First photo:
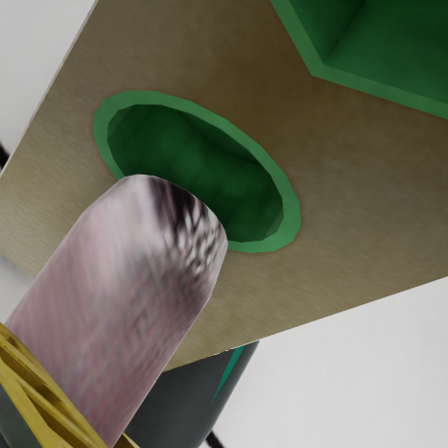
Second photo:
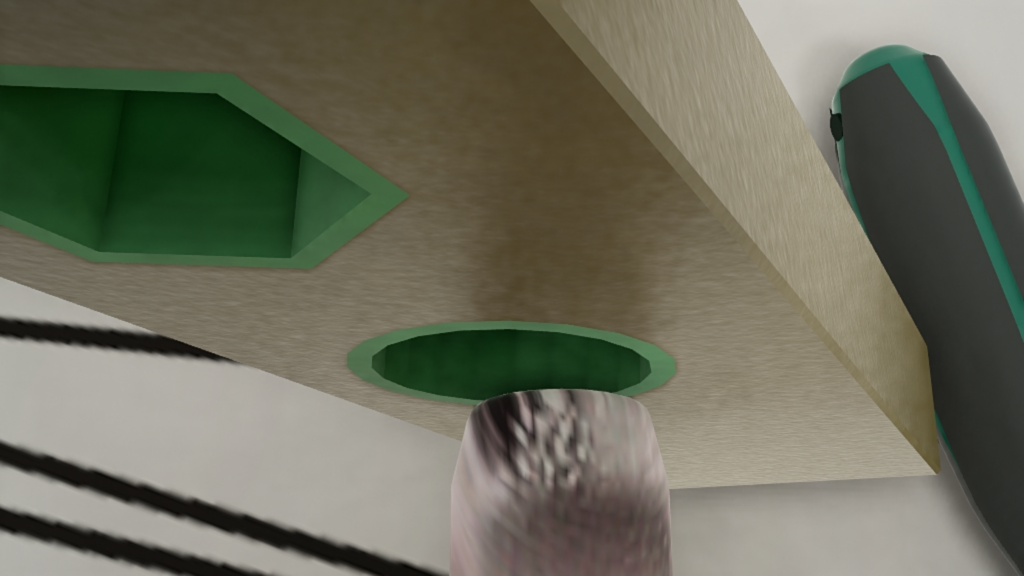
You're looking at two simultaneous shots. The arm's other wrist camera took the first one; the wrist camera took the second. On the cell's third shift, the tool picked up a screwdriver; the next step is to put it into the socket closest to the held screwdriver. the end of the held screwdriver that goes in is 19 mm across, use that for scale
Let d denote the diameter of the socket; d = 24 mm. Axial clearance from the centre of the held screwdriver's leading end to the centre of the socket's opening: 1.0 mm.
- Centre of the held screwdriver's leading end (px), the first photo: [178, 207]
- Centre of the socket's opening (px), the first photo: [191, 177]
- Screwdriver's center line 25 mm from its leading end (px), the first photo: [71, 364]
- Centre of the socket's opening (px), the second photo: [511, 370]
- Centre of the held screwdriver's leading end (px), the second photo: [558, 395]
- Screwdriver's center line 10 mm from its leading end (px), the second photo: [560, 507]
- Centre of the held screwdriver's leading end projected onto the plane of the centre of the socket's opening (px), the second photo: [558, 384]
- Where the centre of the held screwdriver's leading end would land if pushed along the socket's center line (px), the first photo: [182, 200]
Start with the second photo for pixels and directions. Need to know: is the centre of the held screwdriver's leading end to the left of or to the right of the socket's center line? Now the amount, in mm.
Right, 4 mm
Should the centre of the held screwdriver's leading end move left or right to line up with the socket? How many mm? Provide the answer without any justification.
Left, 4 mm
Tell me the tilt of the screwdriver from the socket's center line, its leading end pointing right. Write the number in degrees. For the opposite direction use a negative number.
-1
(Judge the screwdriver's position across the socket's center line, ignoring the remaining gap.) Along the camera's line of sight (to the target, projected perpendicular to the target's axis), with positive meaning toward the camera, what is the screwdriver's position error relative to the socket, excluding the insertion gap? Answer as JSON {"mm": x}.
{"mm": -5}
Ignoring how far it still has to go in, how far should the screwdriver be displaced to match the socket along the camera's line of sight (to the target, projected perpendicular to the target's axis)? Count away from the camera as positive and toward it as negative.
-5 mm
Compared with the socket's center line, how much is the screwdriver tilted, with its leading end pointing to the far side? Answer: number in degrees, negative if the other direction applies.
-1
